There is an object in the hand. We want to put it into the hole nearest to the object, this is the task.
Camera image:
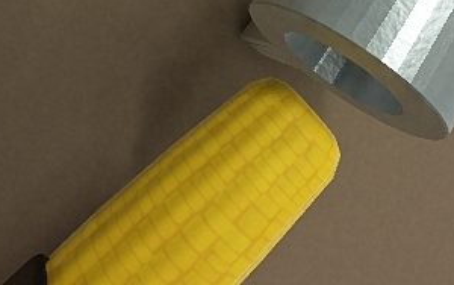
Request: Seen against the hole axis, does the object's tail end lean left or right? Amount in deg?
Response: left, 13 degrees
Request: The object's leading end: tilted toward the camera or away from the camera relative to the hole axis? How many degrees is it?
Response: toward, 3 degrees
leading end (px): x=310, y=109
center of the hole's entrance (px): x=341, y=74
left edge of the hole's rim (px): x=283, y=35
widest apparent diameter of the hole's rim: 141 px
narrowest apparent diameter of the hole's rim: 31 px
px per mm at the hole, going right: 2.7
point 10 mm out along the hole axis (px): x=326, y=97
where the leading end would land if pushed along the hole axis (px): x=334, y=73
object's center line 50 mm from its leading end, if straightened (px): x=227, y=238
